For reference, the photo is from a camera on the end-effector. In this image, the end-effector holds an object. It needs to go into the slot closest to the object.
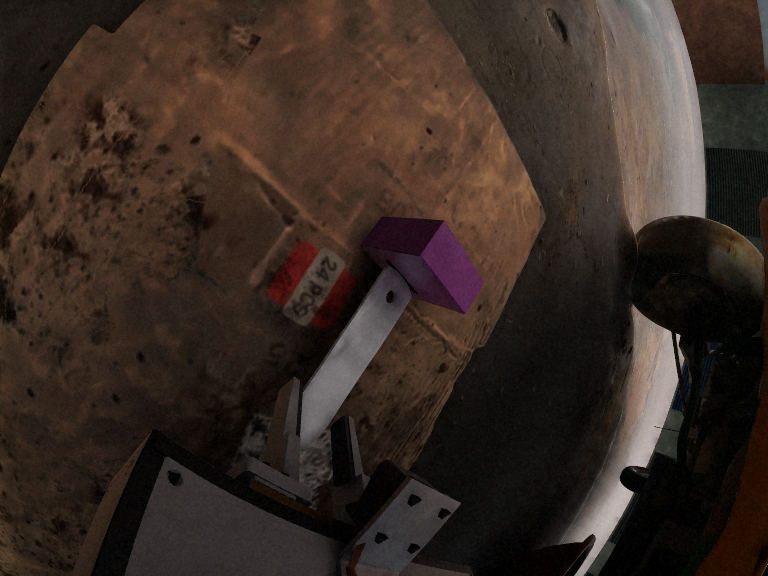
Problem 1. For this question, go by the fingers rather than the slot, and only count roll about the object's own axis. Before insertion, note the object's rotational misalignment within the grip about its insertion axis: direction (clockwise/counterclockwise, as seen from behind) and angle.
Clockwise, 19.4°

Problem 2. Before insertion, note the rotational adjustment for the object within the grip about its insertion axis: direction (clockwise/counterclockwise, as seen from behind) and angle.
Counterclockwise, 19.4°

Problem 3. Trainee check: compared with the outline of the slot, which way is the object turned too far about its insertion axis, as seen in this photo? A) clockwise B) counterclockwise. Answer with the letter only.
A

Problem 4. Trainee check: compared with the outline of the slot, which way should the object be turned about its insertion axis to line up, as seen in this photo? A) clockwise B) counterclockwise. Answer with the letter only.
B

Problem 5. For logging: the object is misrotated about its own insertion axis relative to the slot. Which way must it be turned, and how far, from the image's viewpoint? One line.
counterclockwise 5.3 degrees

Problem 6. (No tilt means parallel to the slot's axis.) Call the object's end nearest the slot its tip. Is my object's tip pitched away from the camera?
Yes.

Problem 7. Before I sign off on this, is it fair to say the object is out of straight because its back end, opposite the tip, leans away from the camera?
No
